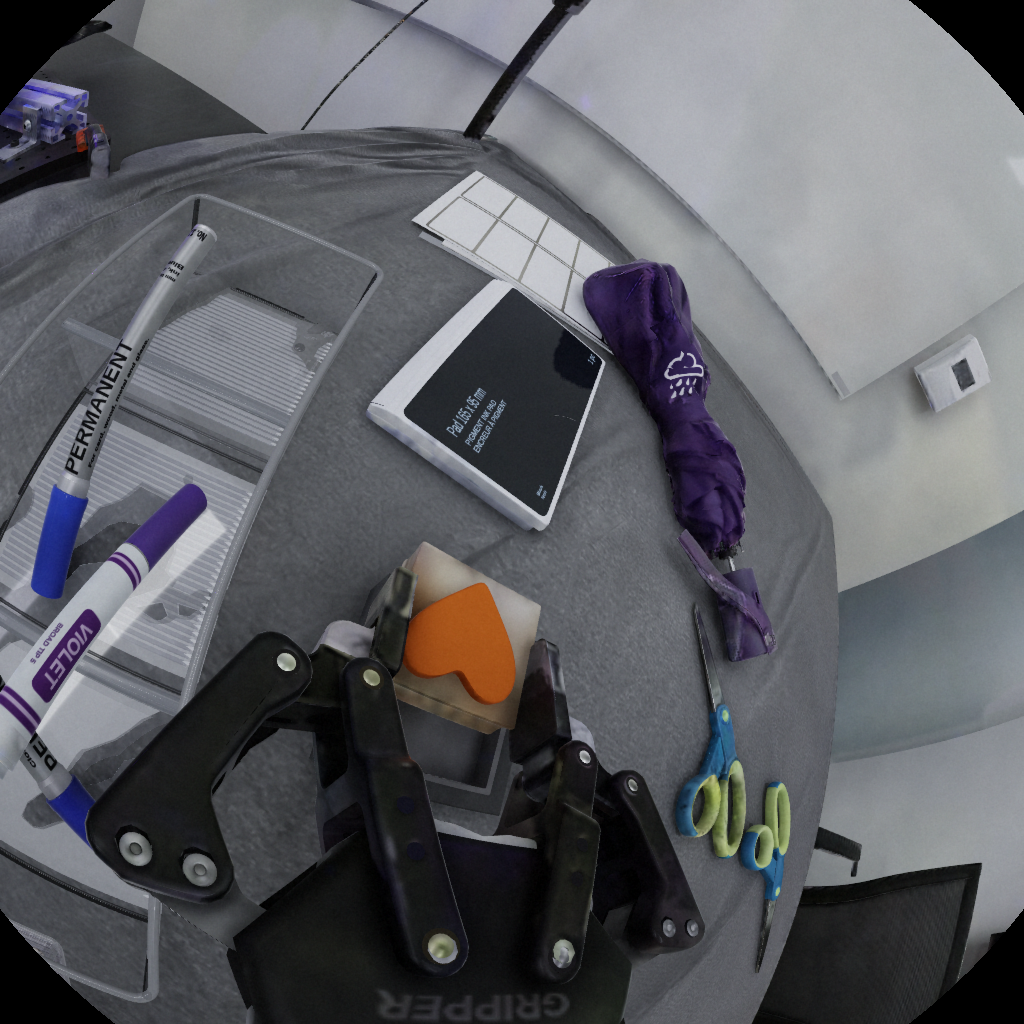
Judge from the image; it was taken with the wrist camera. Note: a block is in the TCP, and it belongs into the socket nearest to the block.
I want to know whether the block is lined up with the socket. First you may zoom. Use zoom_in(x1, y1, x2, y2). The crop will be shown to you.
zoom_in(180, 450, 580, 850)
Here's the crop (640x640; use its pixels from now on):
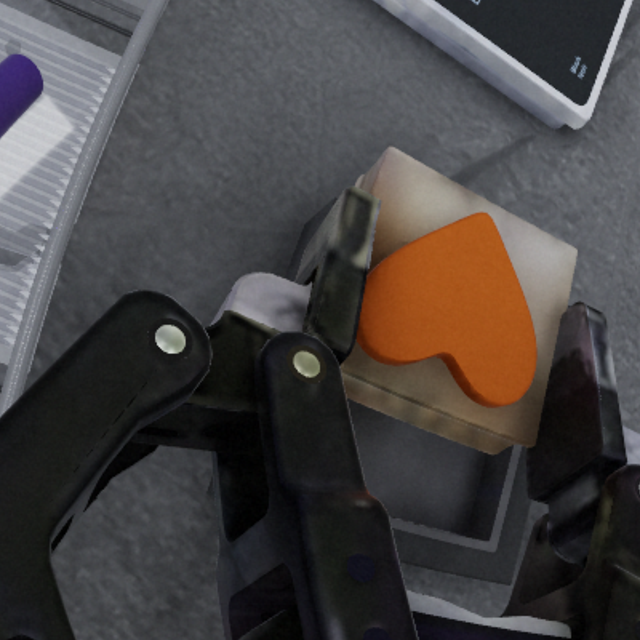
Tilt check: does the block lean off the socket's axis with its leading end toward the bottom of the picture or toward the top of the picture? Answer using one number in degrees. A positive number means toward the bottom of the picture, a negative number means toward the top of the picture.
+5.9
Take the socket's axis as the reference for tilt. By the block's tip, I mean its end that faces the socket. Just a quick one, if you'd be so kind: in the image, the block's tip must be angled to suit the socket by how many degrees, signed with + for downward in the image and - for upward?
-5.9°
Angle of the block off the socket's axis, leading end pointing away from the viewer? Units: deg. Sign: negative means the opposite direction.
-3.3
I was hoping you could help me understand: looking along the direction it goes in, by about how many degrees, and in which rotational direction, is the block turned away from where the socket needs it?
2.6° clockwise
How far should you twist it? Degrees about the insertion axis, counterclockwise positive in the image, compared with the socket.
+2.6
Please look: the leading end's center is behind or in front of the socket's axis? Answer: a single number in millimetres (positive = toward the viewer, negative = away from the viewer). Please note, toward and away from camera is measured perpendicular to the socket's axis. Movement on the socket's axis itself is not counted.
+8.6
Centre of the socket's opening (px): (425, 427)
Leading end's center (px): (421, 317)
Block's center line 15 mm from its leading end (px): (454, 300)
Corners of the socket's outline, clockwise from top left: (362, 300), (532, 369), (489, 542), (300, 489)
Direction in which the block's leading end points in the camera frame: [-0.56, 0.47, 0.68]
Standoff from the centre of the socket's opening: 26.1 mm
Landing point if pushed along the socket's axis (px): (379, 330)
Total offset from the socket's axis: 27.6 mm
